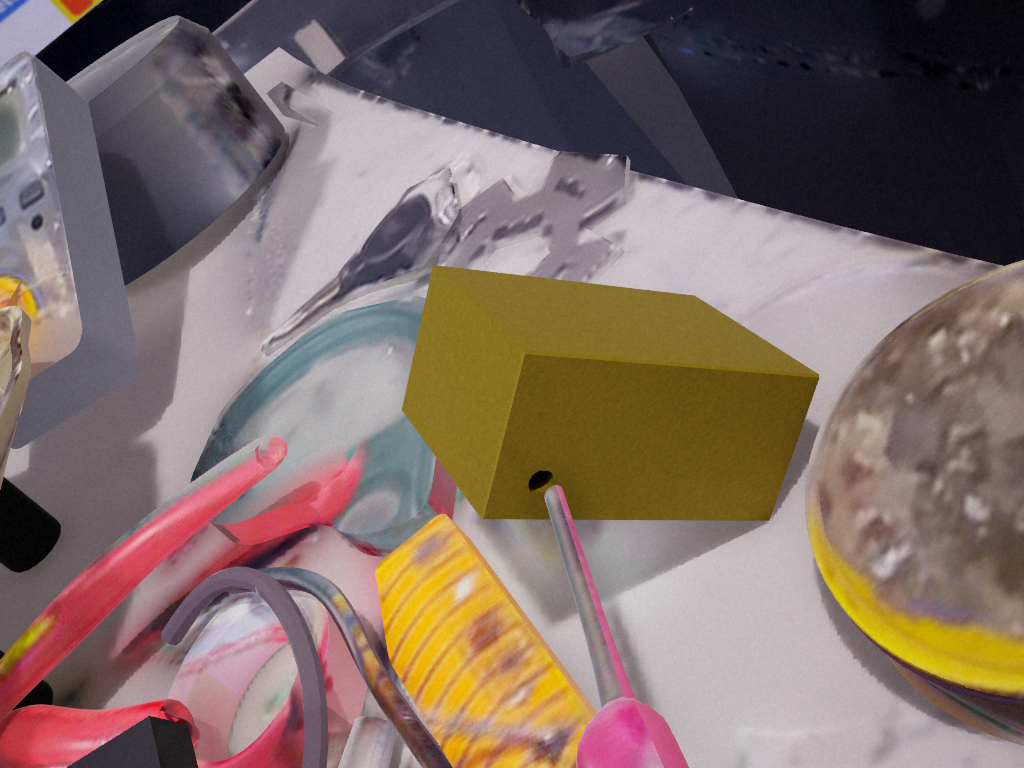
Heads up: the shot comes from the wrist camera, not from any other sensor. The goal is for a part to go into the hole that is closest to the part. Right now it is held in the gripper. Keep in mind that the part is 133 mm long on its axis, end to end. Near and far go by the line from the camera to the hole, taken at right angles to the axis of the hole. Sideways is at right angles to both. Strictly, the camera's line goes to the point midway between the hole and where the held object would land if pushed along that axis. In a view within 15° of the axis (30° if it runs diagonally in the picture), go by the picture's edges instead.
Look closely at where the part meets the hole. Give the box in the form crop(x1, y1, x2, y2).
crop(530, 430, 690, 590)
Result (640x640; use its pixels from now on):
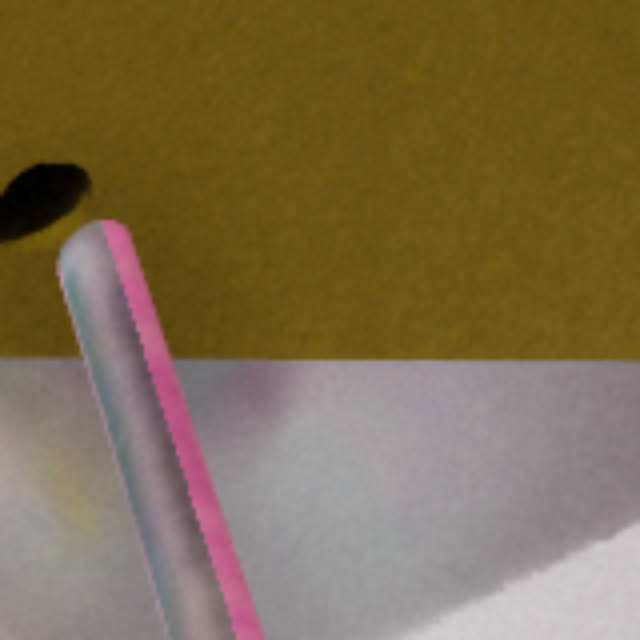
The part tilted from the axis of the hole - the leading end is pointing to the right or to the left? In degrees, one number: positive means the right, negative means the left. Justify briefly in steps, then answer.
Leading end at (93, 252)
20 mm back along its center line: (190, 523)
If it were straight, that would be at (290, 478)
The difference has a component of 105.1 px to the left
At about 23.47 px/mm, that's 105.1 / 23.47 = 4.5 mm
Its rear end leans asin(4.5 / 20) = 13° that way, so its leading end points to the right
=> 13
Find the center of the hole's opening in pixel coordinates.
(43, 207)
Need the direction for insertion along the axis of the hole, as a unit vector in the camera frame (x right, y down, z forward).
[-0.39, -0.40, 0.83]
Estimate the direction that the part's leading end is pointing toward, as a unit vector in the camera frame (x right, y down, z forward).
[-0.18, -0.49, 0.85]
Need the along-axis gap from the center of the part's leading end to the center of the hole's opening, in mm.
5.1 mm
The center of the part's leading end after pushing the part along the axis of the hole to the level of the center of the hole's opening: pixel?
(48, 200)
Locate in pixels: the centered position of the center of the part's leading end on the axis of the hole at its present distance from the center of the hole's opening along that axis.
(88, 259)
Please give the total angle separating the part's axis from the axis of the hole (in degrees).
14°
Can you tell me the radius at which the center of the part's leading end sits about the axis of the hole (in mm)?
0.4 mm
